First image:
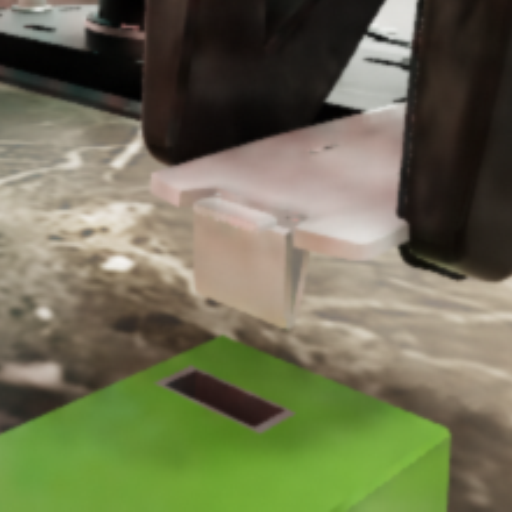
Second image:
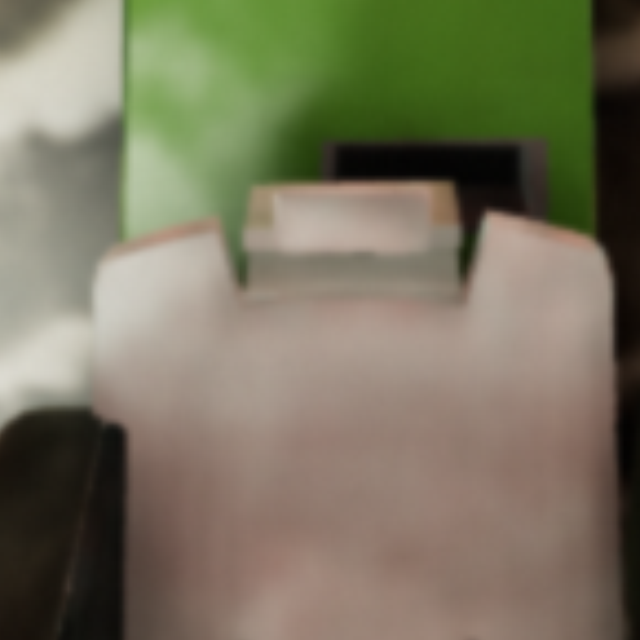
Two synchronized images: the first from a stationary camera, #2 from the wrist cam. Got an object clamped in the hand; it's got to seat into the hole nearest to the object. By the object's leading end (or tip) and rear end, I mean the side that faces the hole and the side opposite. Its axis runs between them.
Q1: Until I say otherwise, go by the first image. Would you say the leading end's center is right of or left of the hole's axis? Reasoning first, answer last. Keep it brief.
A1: Leading end at (244, 309), hole at (223, 397)
Gap along the axis ≈ 11.0 mm
Pushed straight in, it lands at (240, 430)
Its miss has a component of 17.7 px right
Scale that way ≈ 10.88 px/mm
Offset = 17.7 / 10.88 = 1.6 mm
So: right
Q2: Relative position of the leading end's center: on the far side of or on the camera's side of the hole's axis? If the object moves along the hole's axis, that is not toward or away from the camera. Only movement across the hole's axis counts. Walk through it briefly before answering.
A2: The first image: leading end at (244, 309), hole at (223, 397)
The second image: leading end at (352, 195), hole at (434, 185)
Let g be the gap along the axis, d the offset away from the first image's camera, and s the offset to the right in the first image
s ≈ 1.6 mm
In the first image it looks 7.2 mm out along the axis: 0.89 g + 0.45 d = 7.2
In the second image it looks -0.3 mm out along the axis: 0.34 g + 0.82 d + 0.47 s = -0.3
Solving: g = 11.1 mm, d = -5.9 mm
So: camera's side
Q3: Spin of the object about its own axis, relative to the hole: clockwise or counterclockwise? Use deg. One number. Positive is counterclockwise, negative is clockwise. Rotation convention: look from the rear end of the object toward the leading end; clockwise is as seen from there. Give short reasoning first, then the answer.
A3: Across its leading end, its midline runs from (200, 292) to (291, 328)
Matched to the hole, that would run from (201, 291) to (290, 329)
So it's rolled about 1° counterclockwise
So: 1
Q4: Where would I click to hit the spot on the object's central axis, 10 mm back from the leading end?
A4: (249, 199)
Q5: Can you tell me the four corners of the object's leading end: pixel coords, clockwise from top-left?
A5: (193, 295), (208, 289), (298, 325), (284, 332)
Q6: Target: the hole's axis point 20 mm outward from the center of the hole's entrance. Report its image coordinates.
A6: (230, 190)
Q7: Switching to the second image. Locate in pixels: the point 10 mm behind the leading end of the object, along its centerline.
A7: (352, 273)
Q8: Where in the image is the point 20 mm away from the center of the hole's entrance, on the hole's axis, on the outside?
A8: (463, 341)
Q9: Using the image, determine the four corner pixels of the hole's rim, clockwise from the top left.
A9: (337, 147), (531, 145), (532, 224), (337, 226)
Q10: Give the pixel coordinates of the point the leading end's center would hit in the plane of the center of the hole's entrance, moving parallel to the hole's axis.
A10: (348, 125)
